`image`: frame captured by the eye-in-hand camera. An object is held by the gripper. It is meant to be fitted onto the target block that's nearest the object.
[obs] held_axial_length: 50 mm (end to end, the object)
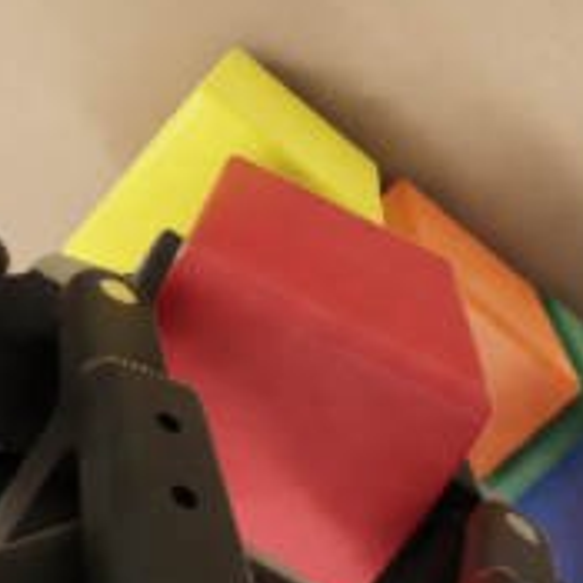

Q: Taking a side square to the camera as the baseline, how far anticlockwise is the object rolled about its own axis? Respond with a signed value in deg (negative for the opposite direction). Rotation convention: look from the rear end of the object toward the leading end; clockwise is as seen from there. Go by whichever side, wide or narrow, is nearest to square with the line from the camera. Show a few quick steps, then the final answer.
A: Across its leading end, its midline runs from (179,252) to (394,356)
Square to the camera, that would run from (168,287) to (408,323)
So it's rolled about 19° clockwise
Answer: -19

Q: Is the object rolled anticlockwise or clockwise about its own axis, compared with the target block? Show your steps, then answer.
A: Across its leading end, its midline runs from (179,252) to (394,356)
Matched to the target block, that would run from (194,230) to (378,376)
So it's rolled about 14° anticlockwise
Answer: anticlockwise

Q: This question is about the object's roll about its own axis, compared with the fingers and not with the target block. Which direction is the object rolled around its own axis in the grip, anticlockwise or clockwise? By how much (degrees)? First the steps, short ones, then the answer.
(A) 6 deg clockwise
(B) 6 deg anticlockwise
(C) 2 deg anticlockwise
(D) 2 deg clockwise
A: Across its leading end, its midline runs from (179,252) to (394,356)
Square in the fingers, that would run from (184,242) to (388,365)
So it's rolled about 6° anticlockwise
Answer: B

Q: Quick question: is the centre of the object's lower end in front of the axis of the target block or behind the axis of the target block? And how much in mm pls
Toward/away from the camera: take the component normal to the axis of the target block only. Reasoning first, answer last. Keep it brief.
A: Leading end at (288,305), target block at (220,246)
Gap along the axis ≈ 6.2 mm
Pushed straight on, it lands at (290,291)
Its miss has a component of 25.8 px away from the viewer
Scale that way ≈ 4.33 px/mm
Offset = 25.8 / 4.33 = 6.0 mm
Answer: behind, 6.0 mm

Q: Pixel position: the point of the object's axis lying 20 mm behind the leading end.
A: (280,358)

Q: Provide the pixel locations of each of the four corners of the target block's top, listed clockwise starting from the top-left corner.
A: (201,82), (387,237), (237,392), (57,254)

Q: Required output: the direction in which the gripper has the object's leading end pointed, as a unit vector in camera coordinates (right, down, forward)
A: [0.05, -0.27, 0.96]

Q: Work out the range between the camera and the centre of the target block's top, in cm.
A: 16.7 cm

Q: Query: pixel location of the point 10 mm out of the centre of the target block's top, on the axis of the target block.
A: (212,266)

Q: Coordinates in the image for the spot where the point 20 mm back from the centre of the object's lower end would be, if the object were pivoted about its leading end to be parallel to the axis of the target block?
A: (280,357)
